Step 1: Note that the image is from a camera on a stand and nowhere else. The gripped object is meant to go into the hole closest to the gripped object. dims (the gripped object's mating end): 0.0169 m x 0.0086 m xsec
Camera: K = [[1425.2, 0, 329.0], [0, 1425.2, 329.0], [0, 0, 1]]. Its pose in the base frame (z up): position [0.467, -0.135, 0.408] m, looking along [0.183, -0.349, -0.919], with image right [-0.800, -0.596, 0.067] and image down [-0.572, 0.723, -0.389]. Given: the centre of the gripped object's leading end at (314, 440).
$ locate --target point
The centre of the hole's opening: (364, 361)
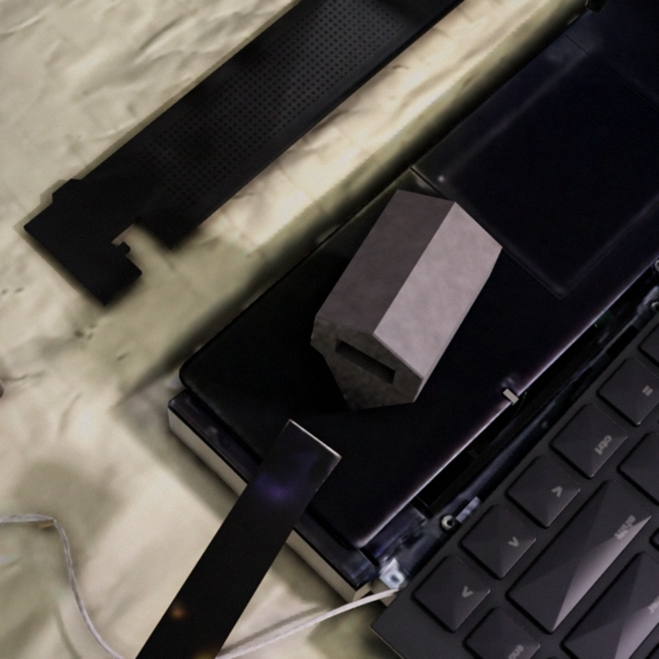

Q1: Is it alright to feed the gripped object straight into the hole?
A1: No. Twist the gripped object 8° anticlockwise, as seen from its tail end. Then push it straight in.

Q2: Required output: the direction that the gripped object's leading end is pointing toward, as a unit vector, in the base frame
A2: [0.10, -0.99, 0.02]

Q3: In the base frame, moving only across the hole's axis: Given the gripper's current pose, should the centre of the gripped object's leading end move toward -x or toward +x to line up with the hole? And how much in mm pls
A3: -x, 0.2 mm

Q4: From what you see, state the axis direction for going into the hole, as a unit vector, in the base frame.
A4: [0.11, -0.99, 0.00]

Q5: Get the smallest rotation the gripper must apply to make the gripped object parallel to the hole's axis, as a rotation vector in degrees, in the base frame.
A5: [1, 0, 1]
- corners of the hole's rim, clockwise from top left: (336, 337), (396, 371), (391, 384), (333, 351)

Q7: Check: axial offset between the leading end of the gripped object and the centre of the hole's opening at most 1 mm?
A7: no
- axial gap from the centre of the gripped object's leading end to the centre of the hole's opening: 26.1 mm
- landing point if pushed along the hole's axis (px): (364, 360)
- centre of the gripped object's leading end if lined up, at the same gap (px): (315, 440)
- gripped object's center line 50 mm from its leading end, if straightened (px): (212, 605)
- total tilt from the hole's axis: 2°
